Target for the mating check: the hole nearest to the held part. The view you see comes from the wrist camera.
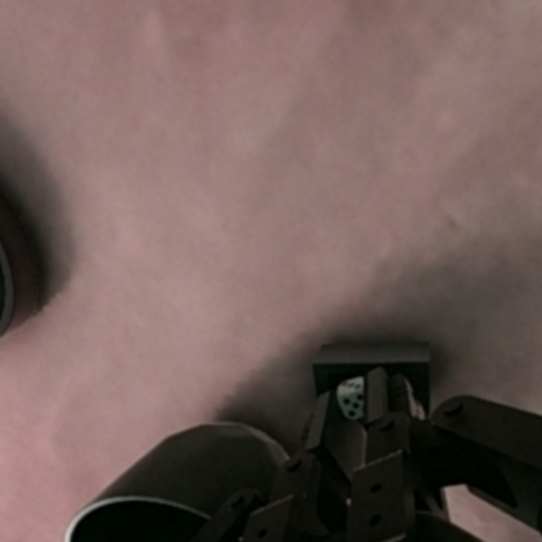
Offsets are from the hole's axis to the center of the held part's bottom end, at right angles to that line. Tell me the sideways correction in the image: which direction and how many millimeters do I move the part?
Left, 3.4 mm
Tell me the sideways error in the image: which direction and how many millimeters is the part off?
Right, 3.4 mm
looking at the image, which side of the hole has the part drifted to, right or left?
right
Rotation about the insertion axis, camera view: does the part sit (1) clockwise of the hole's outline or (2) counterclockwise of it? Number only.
2
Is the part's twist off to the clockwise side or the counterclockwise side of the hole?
counterclockwise
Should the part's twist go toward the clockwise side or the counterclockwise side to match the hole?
clockwise
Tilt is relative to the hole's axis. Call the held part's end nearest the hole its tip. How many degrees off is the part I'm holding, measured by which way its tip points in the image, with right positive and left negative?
-6°
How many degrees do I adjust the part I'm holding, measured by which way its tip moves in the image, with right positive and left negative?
6°
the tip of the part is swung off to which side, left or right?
left
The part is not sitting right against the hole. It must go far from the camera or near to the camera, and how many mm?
Far from the camera, by 2.8 mm.
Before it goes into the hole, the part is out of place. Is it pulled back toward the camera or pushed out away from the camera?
Pulled back
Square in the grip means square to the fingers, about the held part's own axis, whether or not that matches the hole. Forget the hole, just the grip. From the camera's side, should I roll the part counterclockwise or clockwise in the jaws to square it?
counterclockwise
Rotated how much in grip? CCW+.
-8°
